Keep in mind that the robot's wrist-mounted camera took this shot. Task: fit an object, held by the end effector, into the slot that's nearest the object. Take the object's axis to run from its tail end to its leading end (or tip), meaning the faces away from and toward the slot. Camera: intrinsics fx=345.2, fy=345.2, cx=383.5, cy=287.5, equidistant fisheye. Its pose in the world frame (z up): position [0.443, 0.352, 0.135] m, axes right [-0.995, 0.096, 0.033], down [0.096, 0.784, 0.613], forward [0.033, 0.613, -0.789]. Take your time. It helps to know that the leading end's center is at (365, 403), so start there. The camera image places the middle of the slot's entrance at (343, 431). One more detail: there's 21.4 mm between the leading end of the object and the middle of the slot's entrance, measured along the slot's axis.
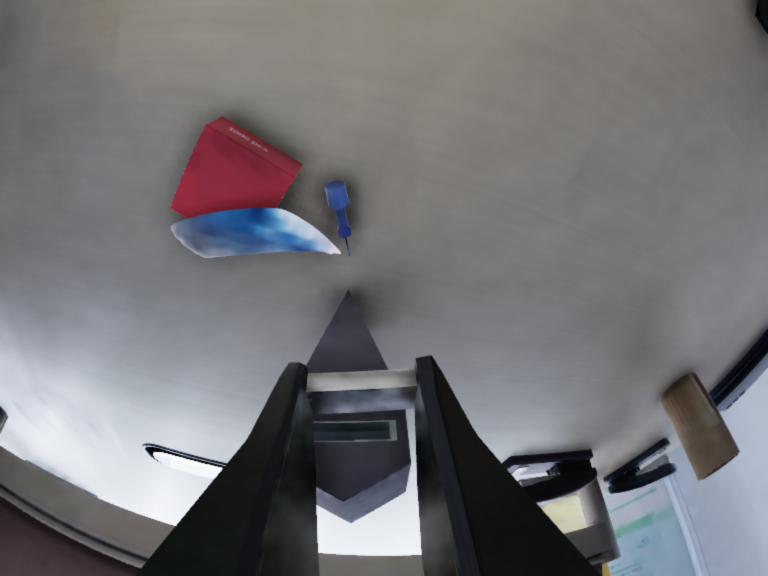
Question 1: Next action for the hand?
Move the object 7.8 mm to the left and 3.2 mm away from the viewer. Then slide it straight in.
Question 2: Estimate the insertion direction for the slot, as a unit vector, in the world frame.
[0.10, 0.99, 0.00]
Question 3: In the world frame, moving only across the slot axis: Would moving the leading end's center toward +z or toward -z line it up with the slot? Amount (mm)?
-z, 2.2 mm
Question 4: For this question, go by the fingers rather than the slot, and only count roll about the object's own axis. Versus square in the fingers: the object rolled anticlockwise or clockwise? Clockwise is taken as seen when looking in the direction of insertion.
anticlockwise
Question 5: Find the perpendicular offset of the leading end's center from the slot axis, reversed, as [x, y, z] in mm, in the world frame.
[8.1, -0.8, -2.2]
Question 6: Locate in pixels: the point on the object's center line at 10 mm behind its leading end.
(364, 382)
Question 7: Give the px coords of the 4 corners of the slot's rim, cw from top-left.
(299, 422), (389, 421), (390, 439), (297, 440)
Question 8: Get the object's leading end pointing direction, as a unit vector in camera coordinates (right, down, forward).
[-0.01, 0.79, 0.62]
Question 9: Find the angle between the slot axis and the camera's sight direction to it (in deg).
29°
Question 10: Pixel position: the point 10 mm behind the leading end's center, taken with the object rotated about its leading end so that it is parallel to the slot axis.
(364, 382)
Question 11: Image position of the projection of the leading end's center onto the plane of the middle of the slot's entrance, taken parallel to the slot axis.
(367, 437)
